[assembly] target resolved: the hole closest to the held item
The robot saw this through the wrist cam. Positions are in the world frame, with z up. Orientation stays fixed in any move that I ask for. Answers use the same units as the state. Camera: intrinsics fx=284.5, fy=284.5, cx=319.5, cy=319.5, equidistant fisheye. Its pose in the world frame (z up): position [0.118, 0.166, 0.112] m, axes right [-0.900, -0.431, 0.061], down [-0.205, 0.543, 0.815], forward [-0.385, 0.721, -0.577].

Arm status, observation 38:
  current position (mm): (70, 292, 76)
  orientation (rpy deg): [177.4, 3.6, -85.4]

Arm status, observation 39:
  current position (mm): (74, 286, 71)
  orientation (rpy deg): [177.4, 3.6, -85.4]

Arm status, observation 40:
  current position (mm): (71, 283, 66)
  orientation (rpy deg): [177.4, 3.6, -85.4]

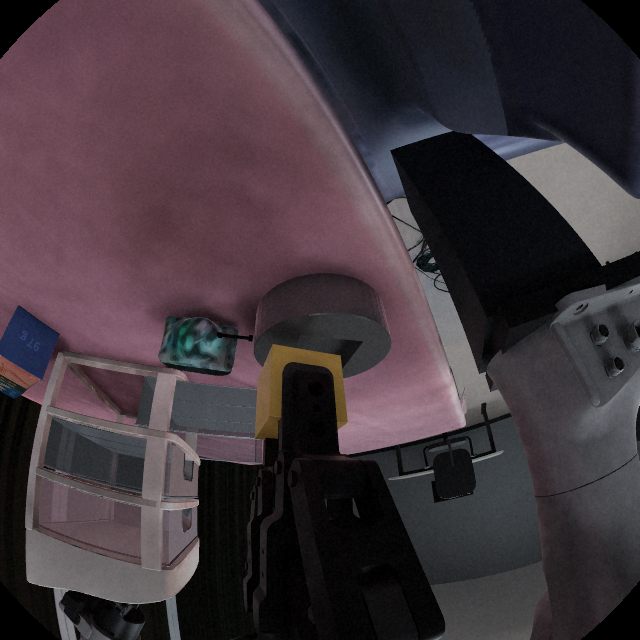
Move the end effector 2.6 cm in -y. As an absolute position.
(71, 257, 66)
